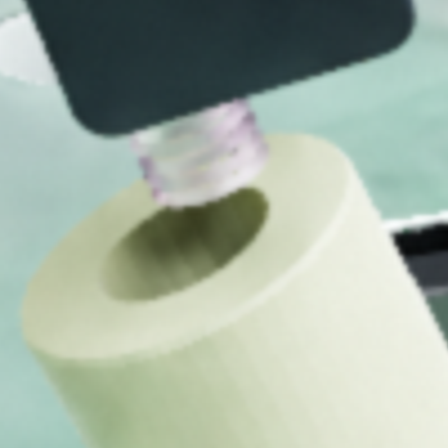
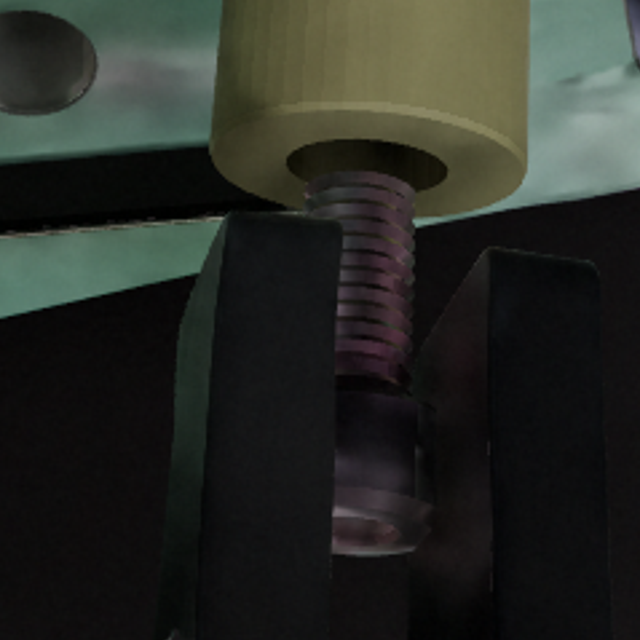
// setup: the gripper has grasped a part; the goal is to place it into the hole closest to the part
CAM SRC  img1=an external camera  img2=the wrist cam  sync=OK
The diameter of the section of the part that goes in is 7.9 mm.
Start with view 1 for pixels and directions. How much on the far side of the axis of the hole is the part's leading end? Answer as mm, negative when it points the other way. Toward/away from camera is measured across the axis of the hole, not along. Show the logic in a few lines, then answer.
View 1: leading end at (210, 170), hole at (183, 243)
View 2: leading end at (359, 194), hole at (366, 168)
Let g be the gap along the axis, d the offset away from view 1's camera, and s the offset to the right in view 1
s ≈ 3.6 mm
In view 1 it looks 3.1 mm out along the axis: 0.9 g + 0.44 d = 3.1
In view 2 it looks -0.4 mm across the axis (right is positive): -1.0 d - 0.01 s = -0.4
Solving: g = 3.3 mm, d = 0.4 mm
=> 0.4
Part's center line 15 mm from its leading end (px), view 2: (352, 401)
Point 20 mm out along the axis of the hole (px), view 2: (352, 445)
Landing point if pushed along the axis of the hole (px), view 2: (362, 150)
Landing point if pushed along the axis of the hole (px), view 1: (233, 212)
